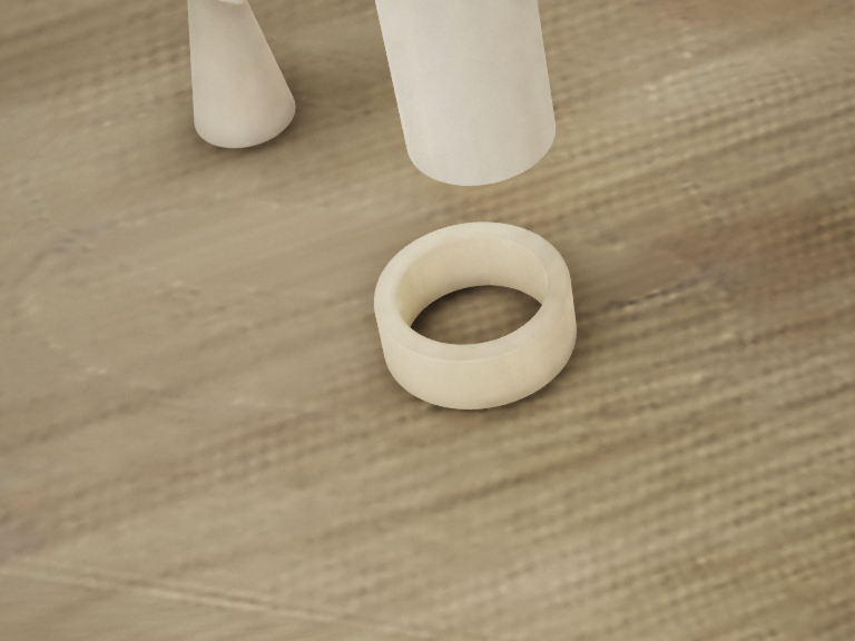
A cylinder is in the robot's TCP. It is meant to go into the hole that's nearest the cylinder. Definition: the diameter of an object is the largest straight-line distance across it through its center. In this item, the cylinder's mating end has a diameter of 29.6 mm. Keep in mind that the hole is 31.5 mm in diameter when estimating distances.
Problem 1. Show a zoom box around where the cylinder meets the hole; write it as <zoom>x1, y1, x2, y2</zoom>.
<zoom>240, 0, 770, 530</zoom>
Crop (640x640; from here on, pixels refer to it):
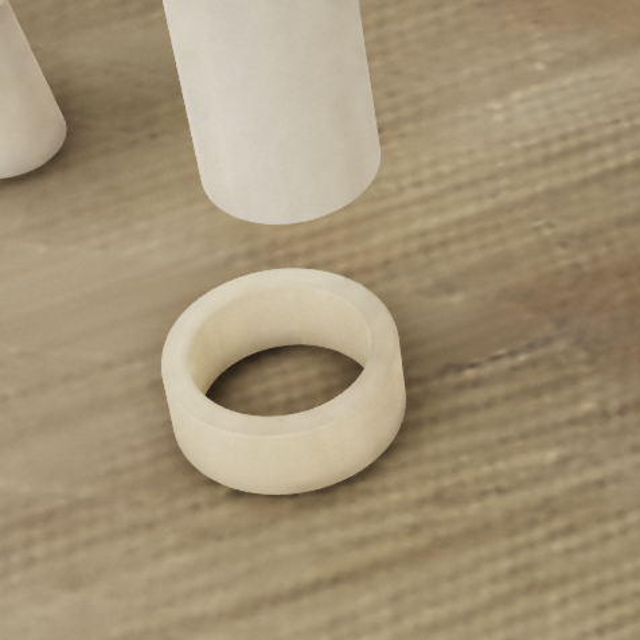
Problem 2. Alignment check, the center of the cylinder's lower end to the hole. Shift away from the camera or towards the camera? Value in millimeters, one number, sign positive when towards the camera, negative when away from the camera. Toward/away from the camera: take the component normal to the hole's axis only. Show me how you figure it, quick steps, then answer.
Lower end at x=290, y=164, hole at x=278, y=346
Gap along the axis ≈ 39.5 mm
Pushed straight in, it lands at x=317, y=338
Its miss has a component of 1.7 px away from the camera
Scale that way ≈ 4.01 px/mm
Offset = 1.7 / 4.01 = 0.4 mm
Answer: 0.4
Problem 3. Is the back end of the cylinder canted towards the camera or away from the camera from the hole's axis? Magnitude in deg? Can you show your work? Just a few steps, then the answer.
If it were straight, the cylinder would be seen about 50° from end-on
It's seen about 51° from end-on
Its back end leans 51 - 50 = 1° away from the camera, so its lower end points towards the camera
Answer: Away, 1°
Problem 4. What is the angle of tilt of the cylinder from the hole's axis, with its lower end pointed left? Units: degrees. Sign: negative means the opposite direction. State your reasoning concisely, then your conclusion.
Lower end at x=290, y=164
30 mm back along its center line: x=264, y=16
If it were straight, that would be at x=267, y=16
The difference has a component of 3.1 px left
At about 6.48 px/mm, that's 3.1 / 6.48 = 0.5 mm
Its back end leans asin(0.5 / 30) = 1° that way, so its lower end points right
Answer: -1
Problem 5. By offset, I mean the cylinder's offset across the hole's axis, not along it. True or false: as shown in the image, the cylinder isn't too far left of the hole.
True
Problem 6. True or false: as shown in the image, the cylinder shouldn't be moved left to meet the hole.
False
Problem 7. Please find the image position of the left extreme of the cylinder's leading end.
x=201, y=180
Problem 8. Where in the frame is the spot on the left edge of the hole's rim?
x=185, y=361
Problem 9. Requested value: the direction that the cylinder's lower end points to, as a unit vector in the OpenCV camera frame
[0.15, 0.70, 0.69]
